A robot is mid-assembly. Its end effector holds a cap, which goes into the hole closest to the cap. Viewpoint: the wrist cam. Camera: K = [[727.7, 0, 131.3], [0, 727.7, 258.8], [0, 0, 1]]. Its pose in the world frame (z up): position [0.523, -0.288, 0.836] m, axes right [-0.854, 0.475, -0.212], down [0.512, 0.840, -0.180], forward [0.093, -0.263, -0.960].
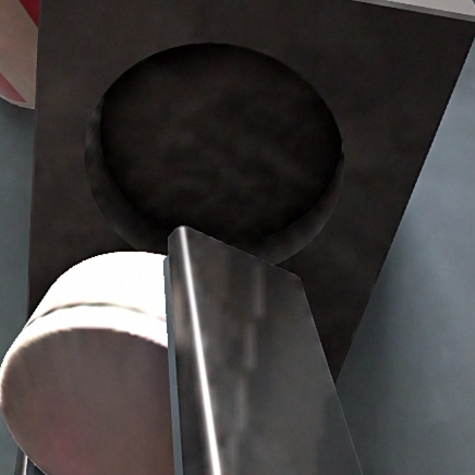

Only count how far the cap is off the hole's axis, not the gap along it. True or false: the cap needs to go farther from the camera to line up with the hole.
False

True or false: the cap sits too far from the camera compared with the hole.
True

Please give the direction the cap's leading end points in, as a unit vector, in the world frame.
[-0.44, -0.52, -0.73]

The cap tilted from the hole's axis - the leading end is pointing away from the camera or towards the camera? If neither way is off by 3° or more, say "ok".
ok

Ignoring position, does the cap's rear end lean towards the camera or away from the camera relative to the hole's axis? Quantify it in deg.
towards, 1°

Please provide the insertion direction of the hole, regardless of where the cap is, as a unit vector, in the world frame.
[-0.39, -0.59, -0.71]

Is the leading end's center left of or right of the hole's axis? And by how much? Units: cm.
left, 0.2 cm

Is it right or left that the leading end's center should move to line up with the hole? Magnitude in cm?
right, 0.2 cm

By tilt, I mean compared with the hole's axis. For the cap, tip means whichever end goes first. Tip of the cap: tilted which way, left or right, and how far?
5° to the right

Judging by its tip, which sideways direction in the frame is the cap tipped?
Right

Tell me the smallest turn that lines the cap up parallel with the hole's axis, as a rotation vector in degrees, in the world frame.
[-4, -2, 3]
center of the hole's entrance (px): (209, 171)
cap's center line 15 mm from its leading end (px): (127, 410)
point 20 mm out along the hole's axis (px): (194, 233)
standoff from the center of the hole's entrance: 1.9 cm
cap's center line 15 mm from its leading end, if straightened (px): (135, 414)
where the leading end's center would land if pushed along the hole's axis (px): (169, 286)
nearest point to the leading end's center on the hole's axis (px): (195, 228)
